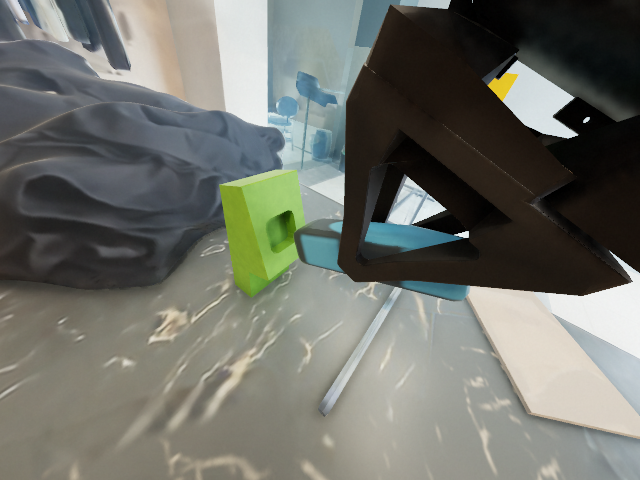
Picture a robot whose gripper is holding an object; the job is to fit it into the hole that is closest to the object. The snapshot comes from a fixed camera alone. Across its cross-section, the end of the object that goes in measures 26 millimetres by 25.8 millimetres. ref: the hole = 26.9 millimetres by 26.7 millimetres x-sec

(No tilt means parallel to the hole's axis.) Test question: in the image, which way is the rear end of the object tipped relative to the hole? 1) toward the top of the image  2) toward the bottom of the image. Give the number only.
1

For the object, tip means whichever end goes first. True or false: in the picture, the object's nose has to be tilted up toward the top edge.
True

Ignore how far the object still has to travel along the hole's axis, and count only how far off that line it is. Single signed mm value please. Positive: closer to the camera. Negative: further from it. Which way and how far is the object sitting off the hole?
-5

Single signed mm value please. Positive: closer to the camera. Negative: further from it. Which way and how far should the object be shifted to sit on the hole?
5

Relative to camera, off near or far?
Far

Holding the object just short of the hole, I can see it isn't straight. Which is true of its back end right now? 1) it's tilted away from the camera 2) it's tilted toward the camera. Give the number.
2

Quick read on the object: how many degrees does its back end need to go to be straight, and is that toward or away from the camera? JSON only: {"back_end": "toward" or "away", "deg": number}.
{"back_end": "away", "deg": 4}

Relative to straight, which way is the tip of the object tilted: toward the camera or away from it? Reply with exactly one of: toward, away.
away

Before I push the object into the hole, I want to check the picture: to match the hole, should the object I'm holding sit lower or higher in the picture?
higher
